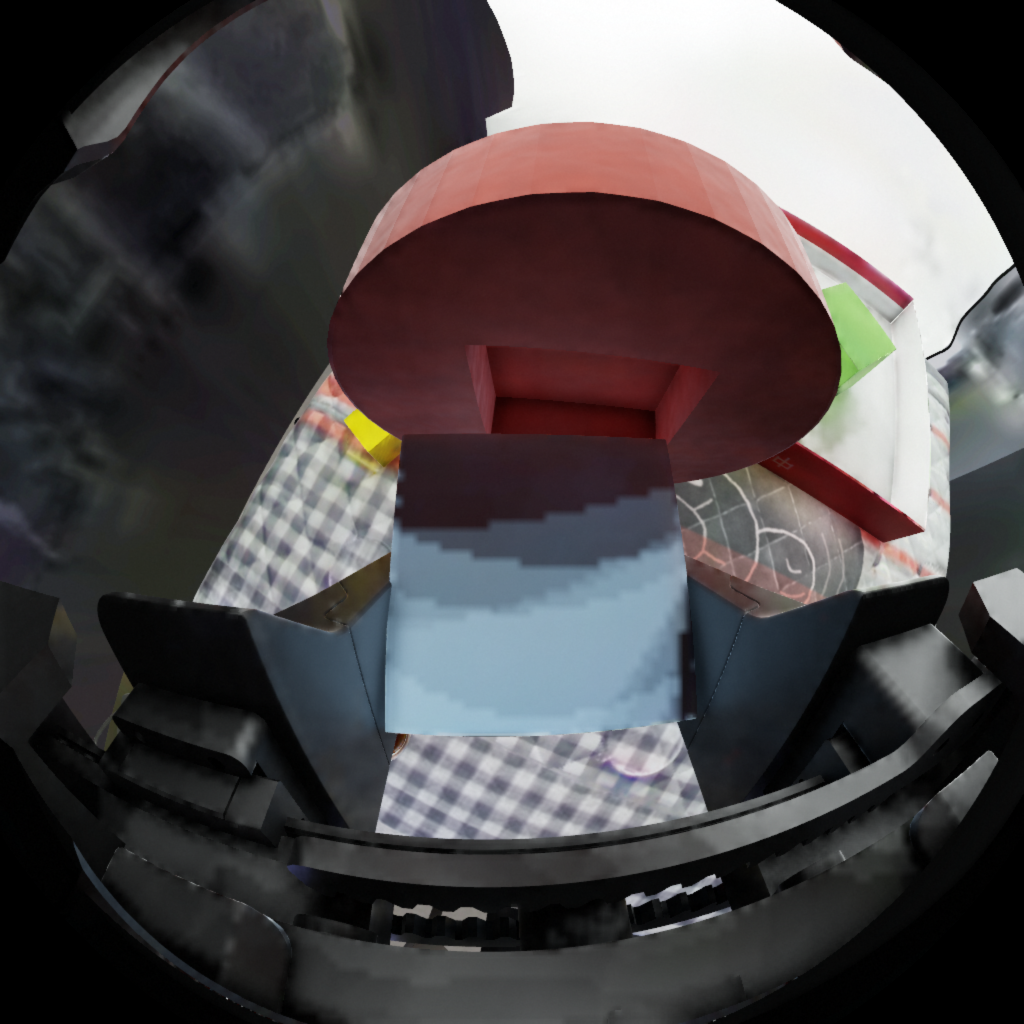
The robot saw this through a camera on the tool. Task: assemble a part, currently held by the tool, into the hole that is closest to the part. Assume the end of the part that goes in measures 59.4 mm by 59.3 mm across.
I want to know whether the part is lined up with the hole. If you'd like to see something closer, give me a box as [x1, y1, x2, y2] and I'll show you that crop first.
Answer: [300, 260, 860, 820]
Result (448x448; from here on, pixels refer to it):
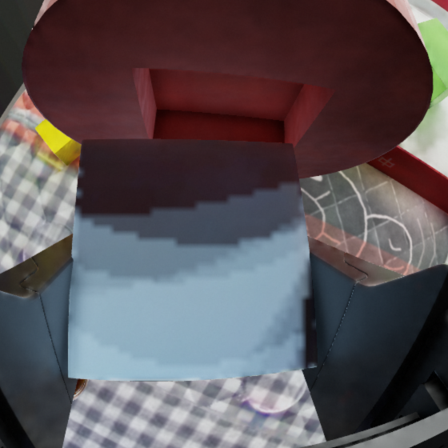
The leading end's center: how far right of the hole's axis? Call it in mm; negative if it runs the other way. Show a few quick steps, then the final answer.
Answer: Leading end at [182, 182], hole at [225, 122]
Gap along the axis ≈ 22.4 mm
Pushed straight in, it lands at [187, 124]
Its miss has a component of 38.1 px left
Scale that way ≈ 2.76 px/mm
Offset = 38.1 / 2.76 = 13.8 mm
So: -13.8
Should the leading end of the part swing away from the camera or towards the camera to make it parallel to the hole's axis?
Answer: towards
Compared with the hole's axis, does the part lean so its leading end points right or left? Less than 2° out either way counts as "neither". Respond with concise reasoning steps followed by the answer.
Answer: Leading end at [182, 182]
50 mm back along its center line: [185, 331]
If it were straight, that would be at [167, 328]
The difference has a component of 19.2 px right
At about 3.13 px/mm, that's 19.2 / 3.13 = 6.1 mm
Its tail end leans asin(6.1 / 50) = 7° that way, so its leading end points left
So: left
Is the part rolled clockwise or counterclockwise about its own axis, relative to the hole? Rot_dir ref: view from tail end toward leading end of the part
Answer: clockwise
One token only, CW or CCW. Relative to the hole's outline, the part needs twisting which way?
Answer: CCW
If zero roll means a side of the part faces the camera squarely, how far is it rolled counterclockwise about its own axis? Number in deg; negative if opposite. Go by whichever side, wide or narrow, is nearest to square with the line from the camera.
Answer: -5
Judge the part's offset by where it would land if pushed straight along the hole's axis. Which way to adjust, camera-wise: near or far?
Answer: Near.
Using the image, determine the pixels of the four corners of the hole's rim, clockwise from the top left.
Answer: [129, 67], [337, 89], [284, 159], [150, 147]
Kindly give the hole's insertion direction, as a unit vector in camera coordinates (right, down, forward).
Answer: [0.10, -0.97, 0.22]
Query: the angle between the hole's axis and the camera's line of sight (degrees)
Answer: 63°
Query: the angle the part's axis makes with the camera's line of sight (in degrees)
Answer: 67°
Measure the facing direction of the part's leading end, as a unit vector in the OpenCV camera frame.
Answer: [-0.01, -0.94, 0.34]
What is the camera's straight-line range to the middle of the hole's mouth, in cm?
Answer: 12.0 cm
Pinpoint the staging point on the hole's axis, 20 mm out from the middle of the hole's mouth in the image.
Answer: [223, 175]
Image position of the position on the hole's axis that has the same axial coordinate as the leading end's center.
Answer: [222, 182]
